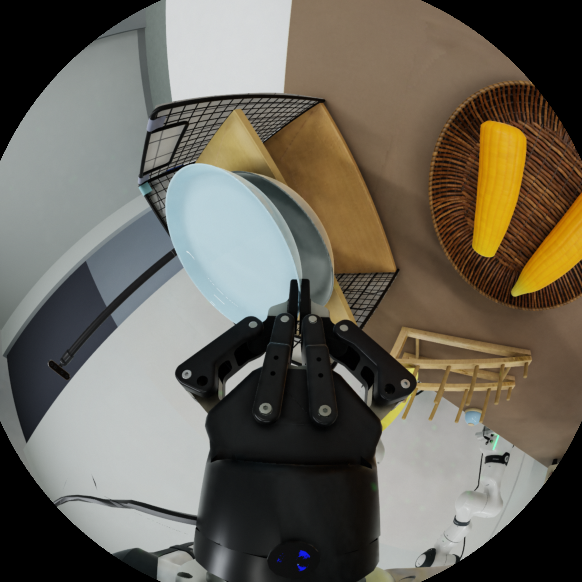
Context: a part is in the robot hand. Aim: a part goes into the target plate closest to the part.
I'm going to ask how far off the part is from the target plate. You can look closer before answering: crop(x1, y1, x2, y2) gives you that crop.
crop(90, 40, 390, 340)
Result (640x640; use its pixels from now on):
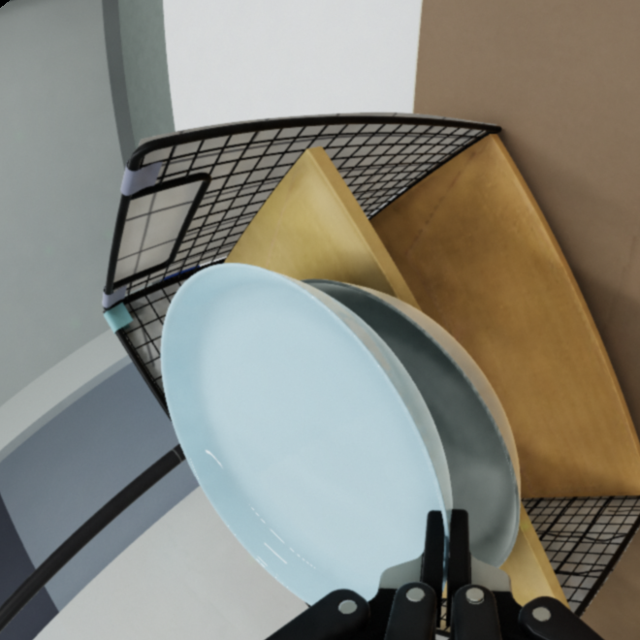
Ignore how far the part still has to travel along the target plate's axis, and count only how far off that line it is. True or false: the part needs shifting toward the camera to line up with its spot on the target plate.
False
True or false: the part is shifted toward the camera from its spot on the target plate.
True
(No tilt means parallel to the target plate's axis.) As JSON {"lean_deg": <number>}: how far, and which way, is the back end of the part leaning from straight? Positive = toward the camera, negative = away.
{"lean_deg": 7.6}
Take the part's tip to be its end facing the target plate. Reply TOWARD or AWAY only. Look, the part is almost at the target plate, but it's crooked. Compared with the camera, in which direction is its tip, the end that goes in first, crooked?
AWAY
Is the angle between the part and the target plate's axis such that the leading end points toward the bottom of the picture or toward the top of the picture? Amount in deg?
Down, 3.3°
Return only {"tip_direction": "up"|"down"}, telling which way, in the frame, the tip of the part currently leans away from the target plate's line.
{"tip_direction": "down"}
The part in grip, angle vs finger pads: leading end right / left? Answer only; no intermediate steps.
Right
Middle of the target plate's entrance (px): (360, 450)
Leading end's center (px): (307, 447)
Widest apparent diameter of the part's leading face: 338 px
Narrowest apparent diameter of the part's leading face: 196 px
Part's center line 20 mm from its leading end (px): (275, 469)
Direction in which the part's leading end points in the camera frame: [0.56, -0.57, 0.60]
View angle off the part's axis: 57.8°
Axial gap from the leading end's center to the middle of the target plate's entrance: 27 mm
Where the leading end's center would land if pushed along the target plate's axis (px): (347, 417)
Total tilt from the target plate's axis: 8.3°
